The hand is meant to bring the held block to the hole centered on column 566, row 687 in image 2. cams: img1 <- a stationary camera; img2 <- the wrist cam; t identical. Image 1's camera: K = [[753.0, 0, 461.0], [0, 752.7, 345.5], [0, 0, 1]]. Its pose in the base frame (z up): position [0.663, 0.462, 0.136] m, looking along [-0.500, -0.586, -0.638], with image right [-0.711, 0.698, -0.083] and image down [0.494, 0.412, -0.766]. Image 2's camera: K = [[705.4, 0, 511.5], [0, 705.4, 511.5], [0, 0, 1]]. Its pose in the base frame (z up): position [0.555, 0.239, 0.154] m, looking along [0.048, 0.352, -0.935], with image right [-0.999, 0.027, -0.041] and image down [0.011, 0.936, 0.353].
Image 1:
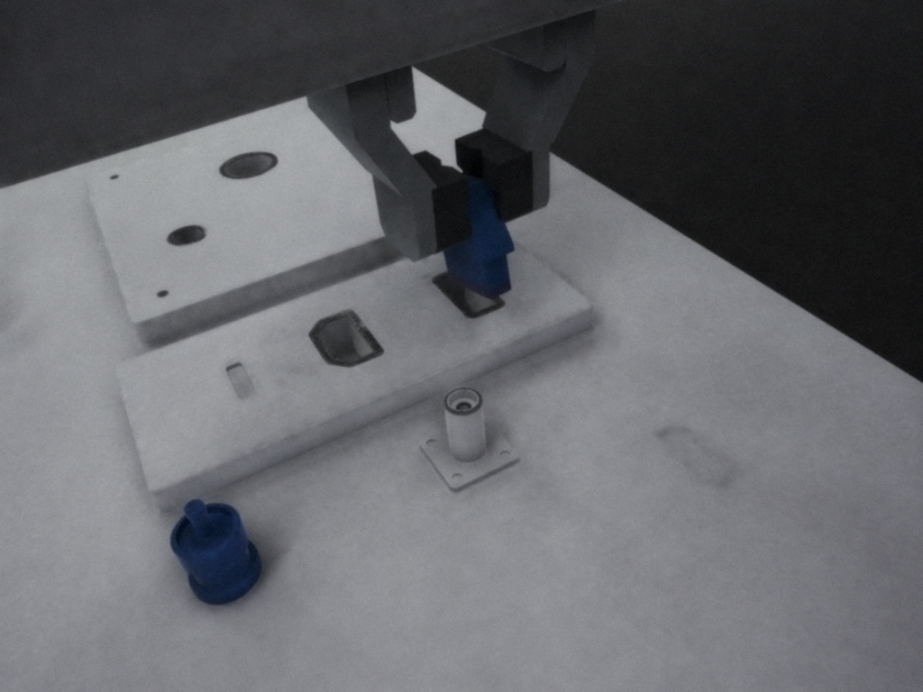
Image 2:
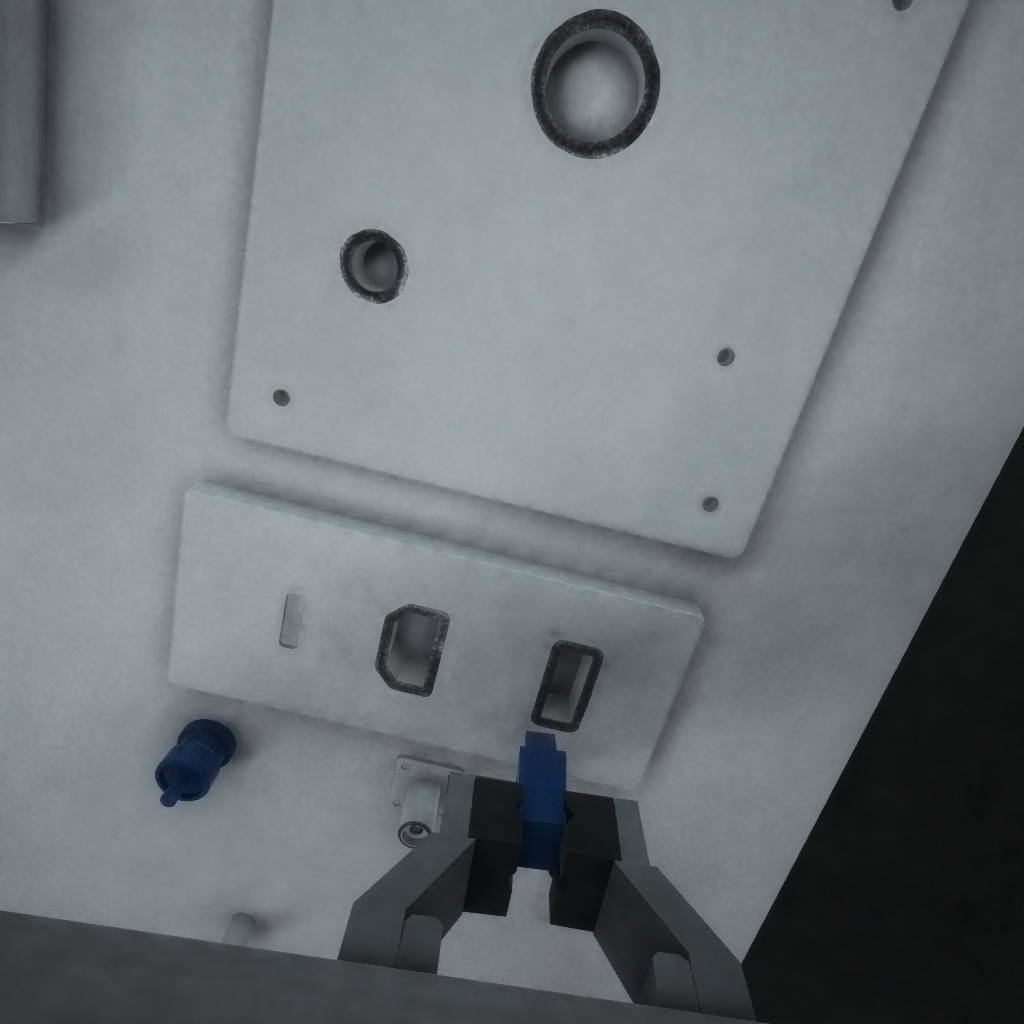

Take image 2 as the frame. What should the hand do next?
Swing the held block's tail end 2° left and 11° to the far side, pivoting on its leading end. Roll it 7° clockwise, as seen from its tail end. Shift the held block 7.4 mm right and 13.1 mm to the near side. Then slide it straight in.

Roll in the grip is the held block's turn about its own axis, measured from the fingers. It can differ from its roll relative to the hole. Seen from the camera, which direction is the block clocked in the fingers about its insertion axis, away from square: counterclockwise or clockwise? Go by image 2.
counterclockwise

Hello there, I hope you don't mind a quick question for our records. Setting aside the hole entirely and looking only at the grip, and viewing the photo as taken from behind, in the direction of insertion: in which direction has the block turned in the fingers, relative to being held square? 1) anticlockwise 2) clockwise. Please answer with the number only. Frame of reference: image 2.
1
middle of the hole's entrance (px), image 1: (467, 291)
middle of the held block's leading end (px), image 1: (479, 284)
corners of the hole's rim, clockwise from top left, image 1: (439, 279), (462, 270), (497, 303), (473, 313)
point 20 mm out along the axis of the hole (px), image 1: (461, 228)
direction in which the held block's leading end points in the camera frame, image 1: [0.18, 0.85, 0.50]
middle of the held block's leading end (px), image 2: (535, 769)
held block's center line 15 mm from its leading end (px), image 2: (537, 809)
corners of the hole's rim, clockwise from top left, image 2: (561, 649), (593, 656), (571, 725), (540, 717)
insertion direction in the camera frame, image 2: [0.04, -0.35, 0.93]
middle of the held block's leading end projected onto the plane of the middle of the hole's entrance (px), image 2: (535, 734)
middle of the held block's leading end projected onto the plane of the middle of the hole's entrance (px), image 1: (483, 322)

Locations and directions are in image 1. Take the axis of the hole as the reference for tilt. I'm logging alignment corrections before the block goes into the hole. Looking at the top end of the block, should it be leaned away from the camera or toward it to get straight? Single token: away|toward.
toward
